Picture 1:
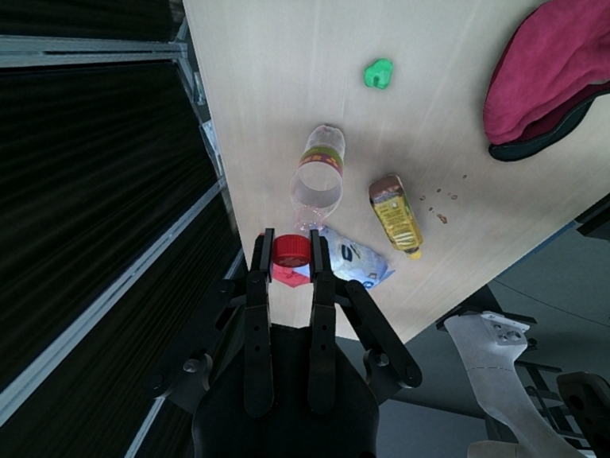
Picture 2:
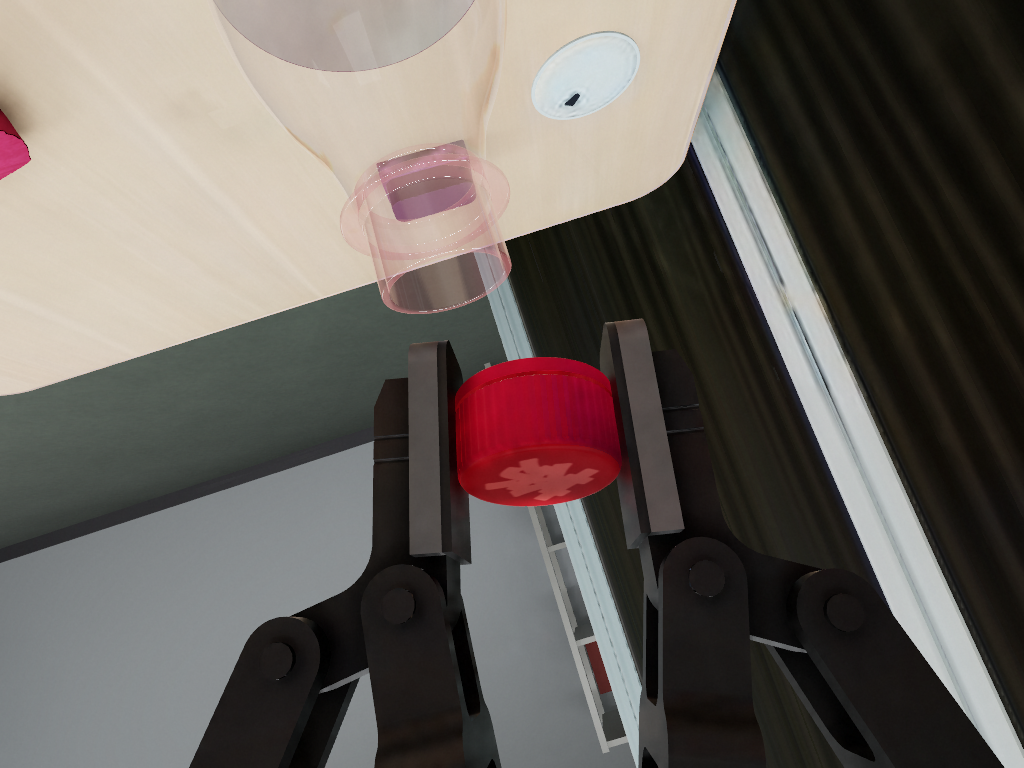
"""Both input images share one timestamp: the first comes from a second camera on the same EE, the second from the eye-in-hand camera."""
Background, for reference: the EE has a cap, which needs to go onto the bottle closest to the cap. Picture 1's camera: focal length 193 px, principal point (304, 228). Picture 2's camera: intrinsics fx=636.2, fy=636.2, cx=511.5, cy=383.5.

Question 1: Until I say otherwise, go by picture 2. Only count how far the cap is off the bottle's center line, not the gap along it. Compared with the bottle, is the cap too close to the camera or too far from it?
Too far
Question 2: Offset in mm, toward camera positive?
-7 mm
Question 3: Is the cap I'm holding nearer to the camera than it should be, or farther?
It's farther than it should be.
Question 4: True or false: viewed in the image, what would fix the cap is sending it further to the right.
False
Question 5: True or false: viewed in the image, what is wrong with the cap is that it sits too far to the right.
True
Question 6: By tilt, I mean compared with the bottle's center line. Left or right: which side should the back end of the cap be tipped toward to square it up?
Right
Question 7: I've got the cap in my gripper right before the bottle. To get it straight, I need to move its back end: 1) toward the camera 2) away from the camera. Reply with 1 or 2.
2
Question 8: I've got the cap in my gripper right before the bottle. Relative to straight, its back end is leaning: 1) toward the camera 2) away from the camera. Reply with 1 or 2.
1
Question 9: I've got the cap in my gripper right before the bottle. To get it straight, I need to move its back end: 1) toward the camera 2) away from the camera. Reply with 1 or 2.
2
